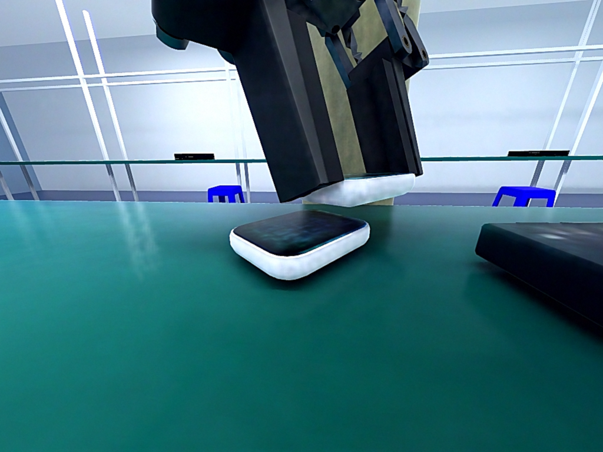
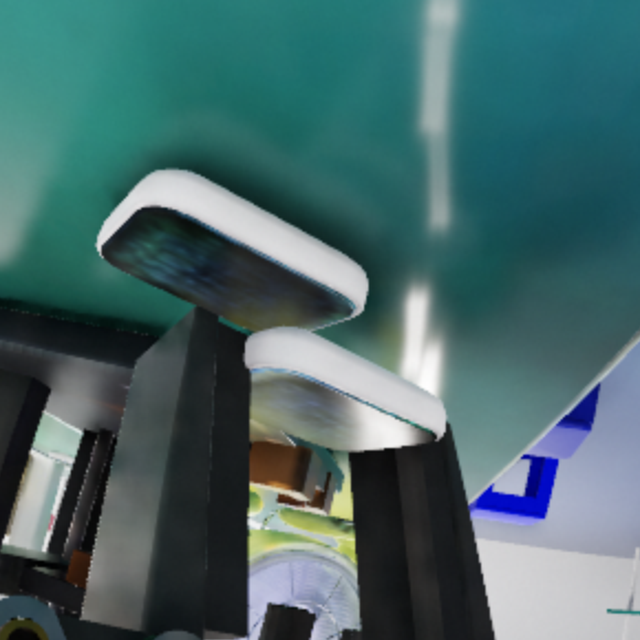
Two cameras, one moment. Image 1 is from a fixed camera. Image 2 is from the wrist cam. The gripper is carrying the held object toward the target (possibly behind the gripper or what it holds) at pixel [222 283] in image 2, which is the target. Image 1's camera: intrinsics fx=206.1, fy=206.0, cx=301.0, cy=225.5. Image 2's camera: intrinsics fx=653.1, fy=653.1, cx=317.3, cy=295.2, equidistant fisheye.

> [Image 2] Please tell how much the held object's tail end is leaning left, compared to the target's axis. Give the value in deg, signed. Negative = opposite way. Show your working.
Leading end at (323, 369)
10 mm back along its center line: (315, 414)
If it were straight, that would be at (312, 415)
The difference has a component of 2.1 px right
At about 4.89 px/mm, that's 2.1 / 4.89 = 0.4 mm
Its tail end leans asin(0.4 / 10) = 2° that way, so its leading end points left
Answer: -2
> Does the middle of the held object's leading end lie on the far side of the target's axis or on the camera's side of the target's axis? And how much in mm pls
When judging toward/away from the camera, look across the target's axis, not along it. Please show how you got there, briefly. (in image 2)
Image 2: leading end at (323, 369), target at (222, 283)
Image 1: leading end at (352, 199), target at (302, 224)
Let g be the gap along the axis, d the offset away from image 2's camera, and s the offset to the right in image 2
s ≈ 23.8 mm
In image 2 it looks 10.8 mm out along the axis: 0.92 g + 0.38 d - 0.04 s = 10.8
In image 1 it looks 23.0 mm across the axis (right is positive): 0.94 d + 0.34 s = 23.0
Solving: g = 6.2 mm, d = 15.9 mm
Answer: 15.9 mm to the far side
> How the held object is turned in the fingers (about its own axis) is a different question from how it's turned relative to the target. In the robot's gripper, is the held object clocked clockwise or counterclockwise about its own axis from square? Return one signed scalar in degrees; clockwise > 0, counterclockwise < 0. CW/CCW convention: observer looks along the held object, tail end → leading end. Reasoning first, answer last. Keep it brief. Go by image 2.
Across its leading end, its midline runs from (244, 332) to (391, 400)
Square in the fingers, that would run from (244, 331) to (390, 401)
So it's rolled about 0°
Answer: 0
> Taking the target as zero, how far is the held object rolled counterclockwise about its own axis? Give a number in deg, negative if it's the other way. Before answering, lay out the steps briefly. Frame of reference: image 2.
Across its leading end, its midline runs from (244, 332) to (391, 400)
Matched to the target, that would run from (239, 333) to (396, 399)
So it's rolled about 5° clockwise
Answer: -5
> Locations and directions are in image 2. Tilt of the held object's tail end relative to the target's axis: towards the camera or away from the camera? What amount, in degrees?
3 deg towards
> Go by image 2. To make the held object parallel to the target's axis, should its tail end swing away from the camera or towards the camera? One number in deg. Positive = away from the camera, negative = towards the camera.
+3
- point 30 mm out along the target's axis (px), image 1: (301, 140)
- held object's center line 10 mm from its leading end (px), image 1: (353, 176)
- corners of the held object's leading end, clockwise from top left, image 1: (296, 202), (353, 192), (408, 196), (351, 210)
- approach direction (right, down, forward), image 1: [0.01, 0.95, 0.32]
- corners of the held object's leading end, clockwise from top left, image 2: (204, 346), (292, 314), (443, 391), (346, 409)
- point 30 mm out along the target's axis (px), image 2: (176, 435)
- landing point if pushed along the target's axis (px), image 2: (330, 342)
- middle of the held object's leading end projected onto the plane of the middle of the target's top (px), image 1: (352, 212)
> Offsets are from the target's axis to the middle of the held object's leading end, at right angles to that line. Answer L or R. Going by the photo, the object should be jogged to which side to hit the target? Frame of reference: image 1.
L
